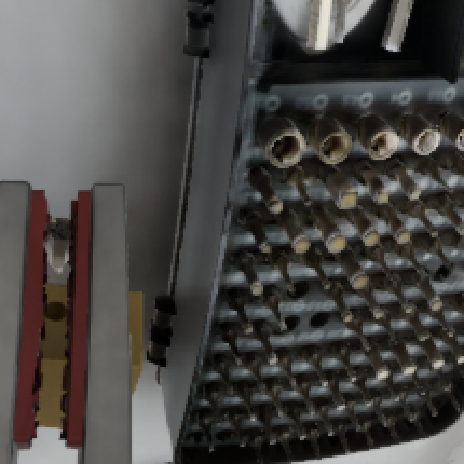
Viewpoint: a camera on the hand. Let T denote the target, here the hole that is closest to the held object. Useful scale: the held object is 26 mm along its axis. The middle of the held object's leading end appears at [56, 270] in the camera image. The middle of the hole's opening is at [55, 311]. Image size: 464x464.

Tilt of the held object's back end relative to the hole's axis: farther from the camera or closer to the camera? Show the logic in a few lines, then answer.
If it were straight, the held object would be seen about 37° from end-on
It's seen about 16° from end-on
Its back end leans 37 - 16 = 21° closer to the camera, so its leading end points farther from the camera
Final answer: closer
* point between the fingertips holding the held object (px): [61, 208]
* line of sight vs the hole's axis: 33°
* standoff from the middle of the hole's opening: 14.9 mm
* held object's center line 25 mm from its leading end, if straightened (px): [65, 187]
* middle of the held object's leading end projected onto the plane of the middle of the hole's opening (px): [52, 309]
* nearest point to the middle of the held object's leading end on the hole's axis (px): [60, 272]
